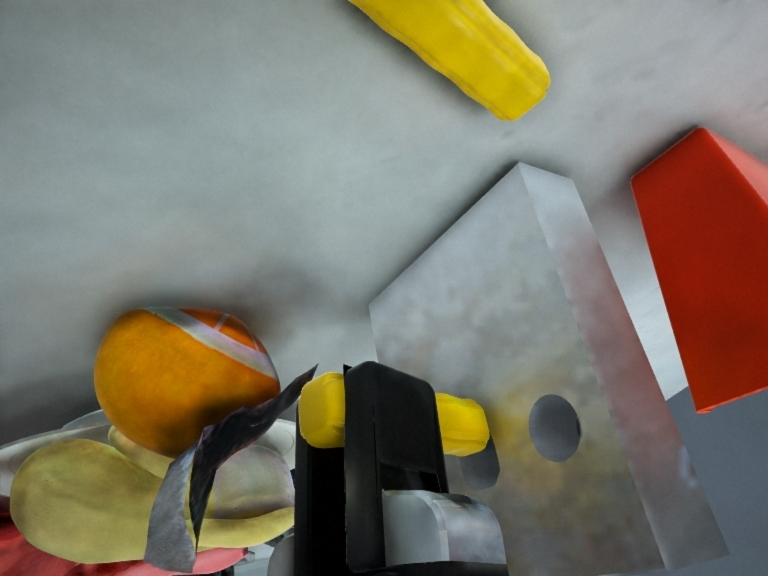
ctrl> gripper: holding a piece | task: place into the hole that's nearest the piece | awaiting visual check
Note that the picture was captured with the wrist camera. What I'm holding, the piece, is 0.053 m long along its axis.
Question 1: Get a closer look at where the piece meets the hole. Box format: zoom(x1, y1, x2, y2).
zoom(380, 320, 590, 530)
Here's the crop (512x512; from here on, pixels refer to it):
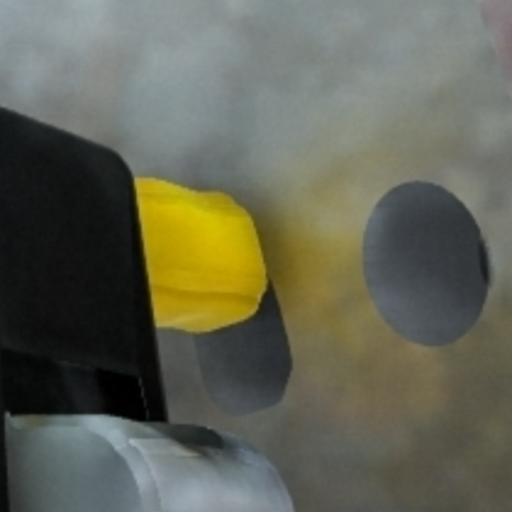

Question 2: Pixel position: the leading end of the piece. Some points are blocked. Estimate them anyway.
(222, 263)

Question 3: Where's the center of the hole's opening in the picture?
(237, 335)

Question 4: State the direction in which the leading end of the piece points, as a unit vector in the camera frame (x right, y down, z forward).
[0.69, 0.26, 0.68]

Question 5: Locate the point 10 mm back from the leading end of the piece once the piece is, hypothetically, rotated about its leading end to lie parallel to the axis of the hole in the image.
(148, 265)

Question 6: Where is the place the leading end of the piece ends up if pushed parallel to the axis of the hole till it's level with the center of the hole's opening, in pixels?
(235, 263)

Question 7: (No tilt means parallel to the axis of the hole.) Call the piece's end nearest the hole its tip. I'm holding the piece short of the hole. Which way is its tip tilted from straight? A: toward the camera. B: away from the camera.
B

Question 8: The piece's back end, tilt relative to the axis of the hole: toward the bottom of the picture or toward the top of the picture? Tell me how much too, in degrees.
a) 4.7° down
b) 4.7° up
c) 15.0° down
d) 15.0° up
b

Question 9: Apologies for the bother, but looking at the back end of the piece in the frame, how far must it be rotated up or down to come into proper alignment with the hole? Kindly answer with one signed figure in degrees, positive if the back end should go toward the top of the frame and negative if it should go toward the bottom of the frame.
-4.7°
